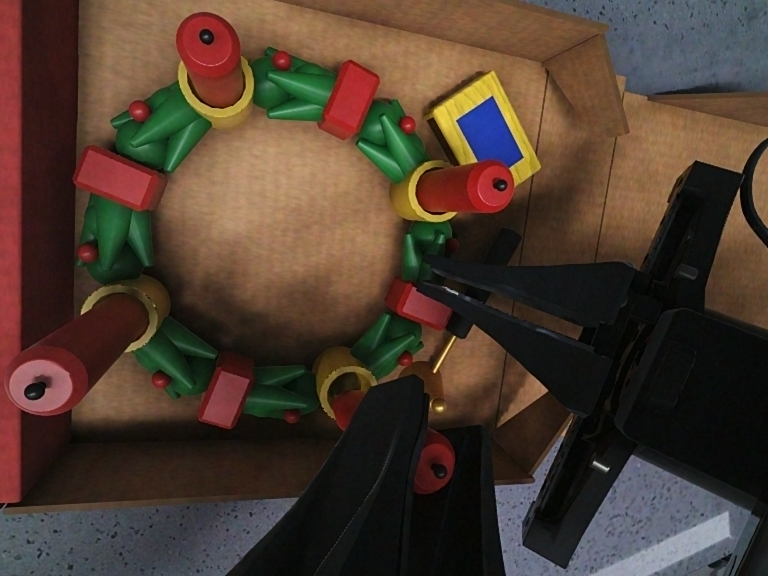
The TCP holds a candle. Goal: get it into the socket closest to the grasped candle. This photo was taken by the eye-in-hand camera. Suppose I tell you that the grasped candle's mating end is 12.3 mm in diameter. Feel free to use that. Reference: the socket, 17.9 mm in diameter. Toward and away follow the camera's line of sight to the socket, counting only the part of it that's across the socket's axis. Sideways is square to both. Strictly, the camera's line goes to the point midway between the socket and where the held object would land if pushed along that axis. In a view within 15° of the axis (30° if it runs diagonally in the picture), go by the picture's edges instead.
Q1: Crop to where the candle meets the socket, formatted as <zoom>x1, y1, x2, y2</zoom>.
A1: <zoom>280, 360, 400, 480</zoom>
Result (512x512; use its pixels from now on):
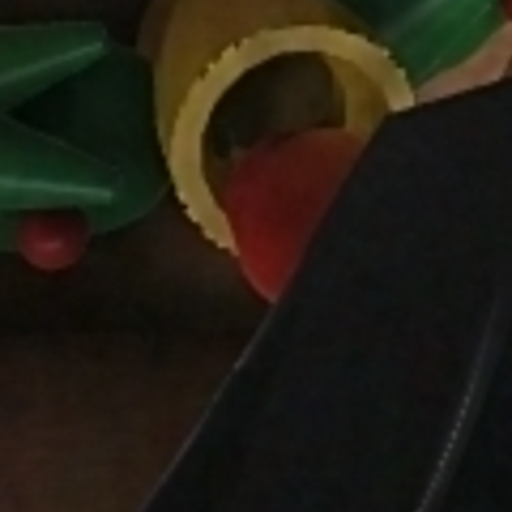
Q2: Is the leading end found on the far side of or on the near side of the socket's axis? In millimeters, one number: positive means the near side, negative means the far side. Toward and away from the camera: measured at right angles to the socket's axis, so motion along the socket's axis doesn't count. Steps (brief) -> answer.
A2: Leading end at (284, 193), socket at (299, 145)
Gap along the axis ≈ 3.7 mm
Pushed straight in, it lands at (276, 178)
Its miss has a component of 17.9 px to the far side
Scale that way ≈ 9.79 px/mm
Offset = 17.9 / 9.79 = 1.8 mm
=> -1.8
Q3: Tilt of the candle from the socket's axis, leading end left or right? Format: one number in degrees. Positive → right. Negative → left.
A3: -11
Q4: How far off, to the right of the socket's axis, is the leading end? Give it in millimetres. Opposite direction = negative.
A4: -3.2
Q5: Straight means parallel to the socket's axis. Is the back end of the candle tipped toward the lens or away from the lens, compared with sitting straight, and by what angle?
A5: Toward the lens, 5°
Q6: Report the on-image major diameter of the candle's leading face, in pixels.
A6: 136
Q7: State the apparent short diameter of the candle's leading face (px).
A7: 121
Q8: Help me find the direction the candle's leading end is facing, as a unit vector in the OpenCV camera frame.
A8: [-0.39, 0.00, 0.92]
